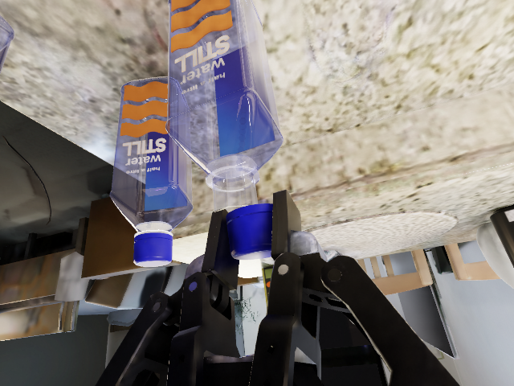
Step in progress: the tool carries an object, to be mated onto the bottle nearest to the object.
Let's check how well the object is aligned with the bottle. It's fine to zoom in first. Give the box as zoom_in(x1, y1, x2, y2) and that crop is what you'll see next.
zoom_in(160, 160, 330, 330)
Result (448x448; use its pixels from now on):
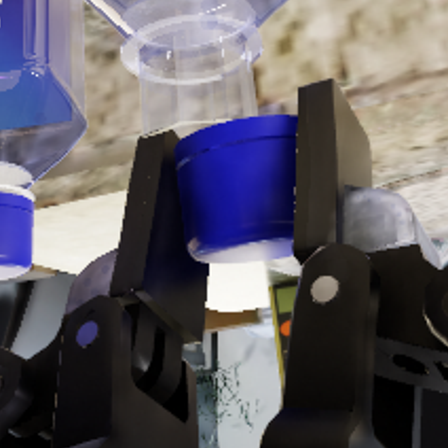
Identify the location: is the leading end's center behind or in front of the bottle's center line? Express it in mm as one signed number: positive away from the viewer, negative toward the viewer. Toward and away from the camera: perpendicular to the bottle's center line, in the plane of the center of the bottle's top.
-6
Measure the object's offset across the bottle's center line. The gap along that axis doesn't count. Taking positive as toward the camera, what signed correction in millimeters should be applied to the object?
-6 mm
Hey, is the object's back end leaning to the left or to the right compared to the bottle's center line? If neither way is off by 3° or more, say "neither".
neither
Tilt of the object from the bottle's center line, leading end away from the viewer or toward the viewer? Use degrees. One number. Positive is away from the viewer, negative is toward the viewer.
-3
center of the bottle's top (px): [201, 142]
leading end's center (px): [250, 141]
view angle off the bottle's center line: 70°
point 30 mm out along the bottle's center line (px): [214, 284]
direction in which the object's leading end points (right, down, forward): [-0.14, -0.92, 0.35]
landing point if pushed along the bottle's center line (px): [249, 126]
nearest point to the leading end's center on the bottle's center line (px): [202, 157]
